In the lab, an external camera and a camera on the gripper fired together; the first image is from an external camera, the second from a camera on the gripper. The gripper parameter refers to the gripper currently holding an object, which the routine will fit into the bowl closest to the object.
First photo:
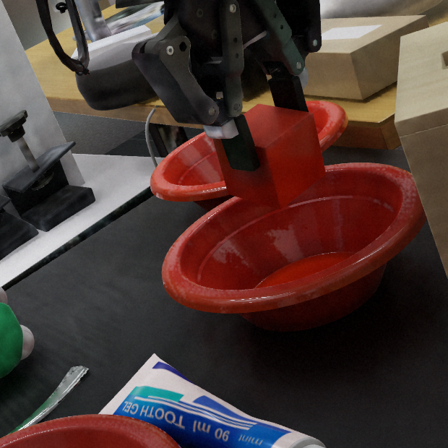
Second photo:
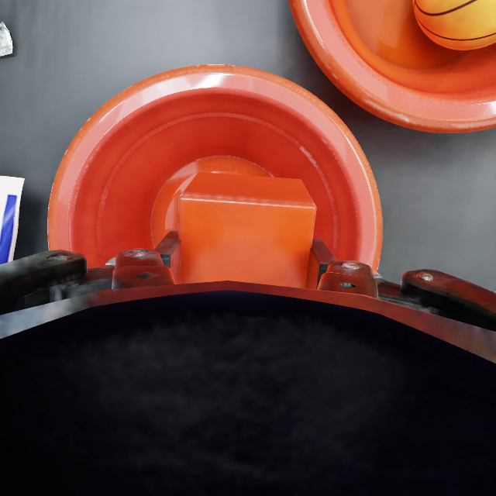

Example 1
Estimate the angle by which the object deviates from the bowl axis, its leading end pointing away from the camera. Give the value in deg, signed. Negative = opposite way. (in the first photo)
+9
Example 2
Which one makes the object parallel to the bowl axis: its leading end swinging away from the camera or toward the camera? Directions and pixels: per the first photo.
toward
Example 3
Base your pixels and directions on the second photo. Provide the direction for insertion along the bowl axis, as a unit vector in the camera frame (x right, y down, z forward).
[-0.01, -0.18, 0.98]
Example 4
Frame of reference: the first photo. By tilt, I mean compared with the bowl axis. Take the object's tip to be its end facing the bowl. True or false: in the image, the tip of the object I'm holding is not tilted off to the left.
False
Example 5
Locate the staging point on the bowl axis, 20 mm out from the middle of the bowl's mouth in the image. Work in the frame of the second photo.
(213, 249)
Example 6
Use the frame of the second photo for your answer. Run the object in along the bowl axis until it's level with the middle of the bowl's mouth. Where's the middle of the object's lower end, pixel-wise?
(246, 220)
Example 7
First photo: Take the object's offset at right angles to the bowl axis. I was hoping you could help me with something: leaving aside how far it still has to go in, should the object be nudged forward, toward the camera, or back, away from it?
forward
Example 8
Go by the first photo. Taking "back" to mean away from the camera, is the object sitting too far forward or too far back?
too far back
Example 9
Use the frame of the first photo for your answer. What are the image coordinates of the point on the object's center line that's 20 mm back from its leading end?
(270, 158)
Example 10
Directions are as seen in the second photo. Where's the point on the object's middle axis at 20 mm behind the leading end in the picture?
(245, 240)
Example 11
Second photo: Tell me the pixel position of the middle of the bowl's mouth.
(216, 242)
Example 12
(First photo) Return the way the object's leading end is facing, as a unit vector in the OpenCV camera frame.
[0.32, 0.83, 0.46]
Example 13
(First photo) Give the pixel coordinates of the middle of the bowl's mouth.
(286, 225)
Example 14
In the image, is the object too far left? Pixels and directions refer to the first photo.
No
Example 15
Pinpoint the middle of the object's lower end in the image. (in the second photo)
(246, 225)
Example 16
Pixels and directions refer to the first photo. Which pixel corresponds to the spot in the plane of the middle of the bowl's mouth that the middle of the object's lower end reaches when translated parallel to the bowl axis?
(287, 212)
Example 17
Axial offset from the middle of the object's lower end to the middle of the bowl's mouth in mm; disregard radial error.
21.9 mm
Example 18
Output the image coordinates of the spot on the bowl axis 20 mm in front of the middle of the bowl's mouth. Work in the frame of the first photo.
(275, 199)
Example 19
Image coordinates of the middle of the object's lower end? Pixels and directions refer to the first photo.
(276, 184)
